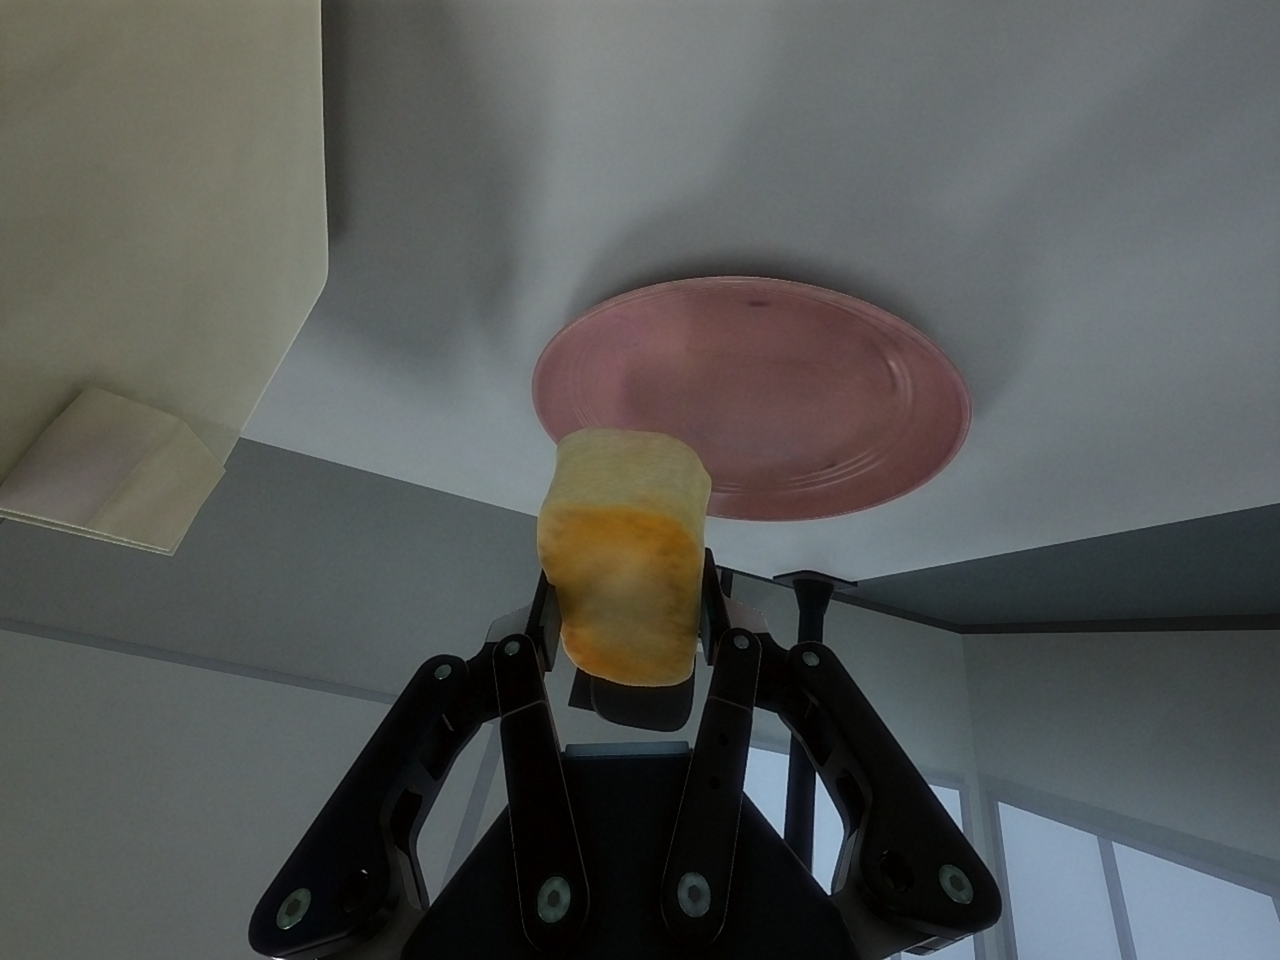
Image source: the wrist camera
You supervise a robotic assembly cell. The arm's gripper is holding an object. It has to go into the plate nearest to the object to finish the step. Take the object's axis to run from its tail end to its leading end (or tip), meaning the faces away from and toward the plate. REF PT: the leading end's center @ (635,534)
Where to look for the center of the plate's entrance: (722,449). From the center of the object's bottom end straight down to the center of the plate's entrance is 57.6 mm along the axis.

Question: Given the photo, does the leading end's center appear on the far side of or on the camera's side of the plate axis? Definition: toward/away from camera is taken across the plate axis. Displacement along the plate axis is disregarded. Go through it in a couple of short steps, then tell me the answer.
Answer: Leading end at (635,534), plate at (722,449)
Gap along the axis ≈ 57.6 mm
Pushed straight in, it lands at (660,424)
Its miss has a component of 14.8 px towards the camera
Scale that way ≈ 1.04 px/mm
Offset = 14.8 / 1.04 = 14.2 mm
Answer: camera's side

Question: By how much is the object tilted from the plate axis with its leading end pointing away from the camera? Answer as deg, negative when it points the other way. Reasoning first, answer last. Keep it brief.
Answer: If it were straight, the object would be seen about 74° from end-on
It's seen about 47° from end-on
Its tail end leans 74 - 47 = 27° towards the camera, so its leading end points away from the camera
Answer: 27

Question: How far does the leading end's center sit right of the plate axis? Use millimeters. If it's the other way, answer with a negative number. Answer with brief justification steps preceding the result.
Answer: Leading end at (635,534), plate at (722,449)
Gap along the axis ≈ 57.6 mm
Pushed straight in, it lands at (660,424)
Its miss has a component of 65.8 px left
Scale that way ≈ 1.99 px/mm
Offset = 65.8 / 1.99 = 33.1 mm
Answer: -33.1

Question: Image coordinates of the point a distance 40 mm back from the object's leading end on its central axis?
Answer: (612,613)

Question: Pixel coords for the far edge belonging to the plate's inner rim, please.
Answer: (701,514)

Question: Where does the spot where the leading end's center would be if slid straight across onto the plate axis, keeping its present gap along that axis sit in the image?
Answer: (707,557)

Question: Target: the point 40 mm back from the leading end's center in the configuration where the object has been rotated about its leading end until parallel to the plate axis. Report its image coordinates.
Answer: (614,630)
